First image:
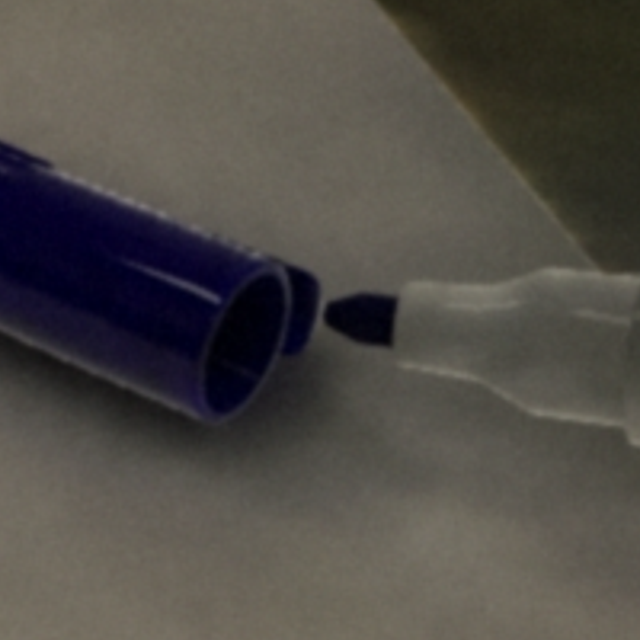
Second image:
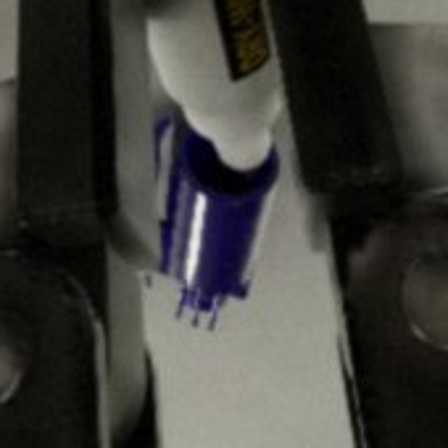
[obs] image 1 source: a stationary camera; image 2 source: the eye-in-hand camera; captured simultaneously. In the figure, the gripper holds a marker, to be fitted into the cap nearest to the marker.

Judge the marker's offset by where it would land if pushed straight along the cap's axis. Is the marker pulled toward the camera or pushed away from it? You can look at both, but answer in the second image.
pulled
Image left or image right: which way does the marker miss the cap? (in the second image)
Image right
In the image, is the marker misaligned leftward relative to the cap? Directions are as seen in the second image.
No
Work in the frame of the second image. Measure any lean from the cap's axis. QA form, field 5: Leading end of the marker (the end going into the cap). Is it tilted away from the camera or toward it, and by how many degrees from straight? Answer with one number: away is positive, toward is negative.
11°
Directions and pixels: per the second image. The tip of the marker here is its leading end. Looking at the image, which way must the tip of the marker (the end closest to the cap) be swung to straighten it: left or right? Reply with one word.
left
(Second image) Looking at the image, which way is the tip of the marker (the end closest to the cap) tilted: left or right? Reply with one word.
right
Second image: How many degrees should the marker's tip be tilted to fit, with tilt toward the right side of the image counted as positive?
-12°
